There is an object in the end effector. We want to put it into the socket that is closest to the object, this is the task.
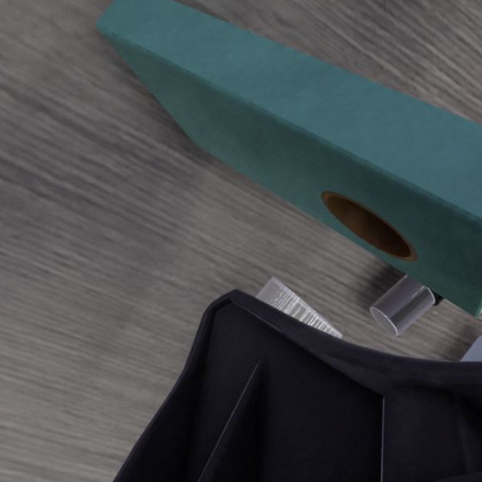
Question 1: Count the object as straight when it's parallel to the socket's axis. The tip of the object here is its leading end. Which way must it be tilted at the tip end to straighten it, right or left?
left
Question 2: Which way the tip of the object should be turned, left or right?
It should be turned to the left.
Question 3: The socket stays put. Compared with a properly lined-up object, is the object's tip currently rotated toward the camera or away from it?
The tip is rotated 4° toward the camera.
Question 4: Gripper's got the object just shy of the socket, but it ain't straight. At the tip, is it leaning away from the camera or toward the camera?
Toward
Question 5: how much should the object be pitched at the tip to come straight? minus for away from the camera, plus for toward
-4°
